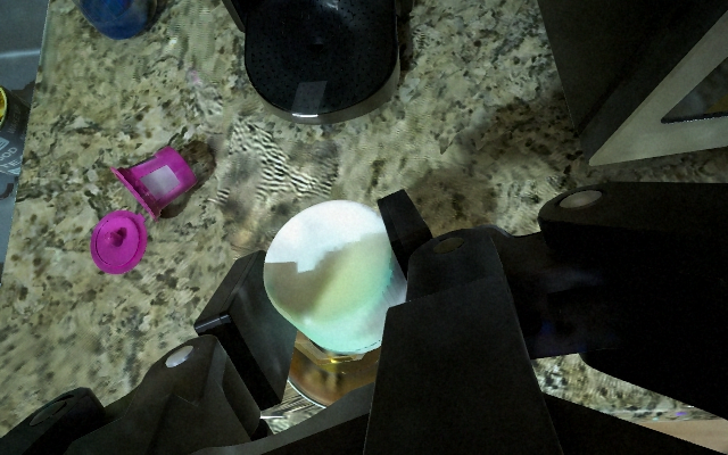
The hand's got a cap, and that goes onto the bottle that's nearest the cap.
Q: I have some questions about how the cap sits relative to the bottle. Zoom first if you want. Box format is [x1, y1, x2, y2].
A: [200, 140, 460, 400]
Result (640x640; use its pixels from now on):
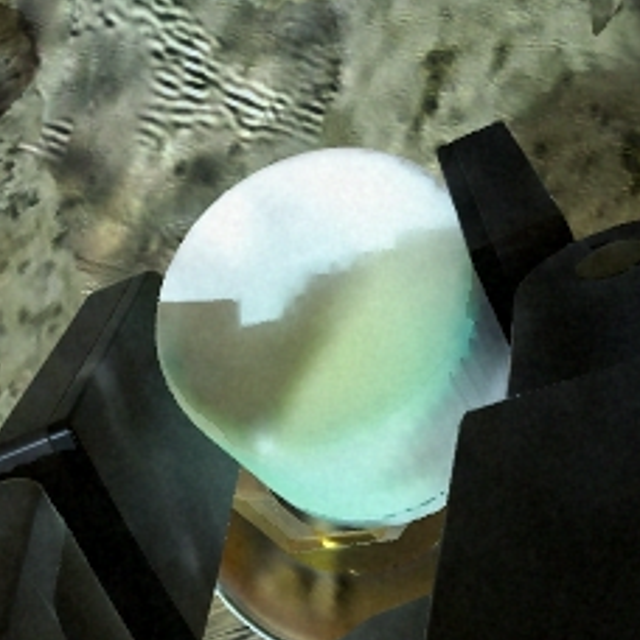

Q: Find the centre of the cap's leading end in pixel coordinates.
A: [382, 382]

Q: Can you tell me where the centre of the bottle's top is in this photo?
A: [321, 434]

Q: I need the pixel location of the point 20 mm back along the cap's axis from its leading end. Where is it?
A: [330, 305]

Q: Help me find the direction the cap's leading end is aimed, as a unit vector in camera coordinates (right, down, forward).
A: [0.22, 0.48, 0.85]

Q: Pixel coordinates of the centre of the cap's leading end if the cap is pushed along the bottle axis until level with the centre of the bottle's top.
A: [390, 392]

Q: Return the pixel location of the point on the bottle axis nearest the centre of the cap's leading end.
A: [308, 427]

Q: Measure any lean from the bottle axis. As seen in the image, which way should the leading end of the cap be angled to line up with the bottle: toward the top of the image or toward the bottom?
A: top

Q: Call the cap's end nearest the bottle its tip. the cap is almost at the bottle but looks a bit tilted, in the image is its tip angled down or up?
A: its tip is angled down.

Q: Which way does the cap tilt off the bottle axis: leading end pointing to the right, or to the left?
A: Right

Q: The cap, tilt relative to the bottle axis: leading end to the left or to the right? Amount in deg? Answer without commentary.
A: Right, 8°

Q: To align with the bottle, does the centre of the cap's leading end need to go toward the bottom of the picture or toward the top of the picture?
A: Down
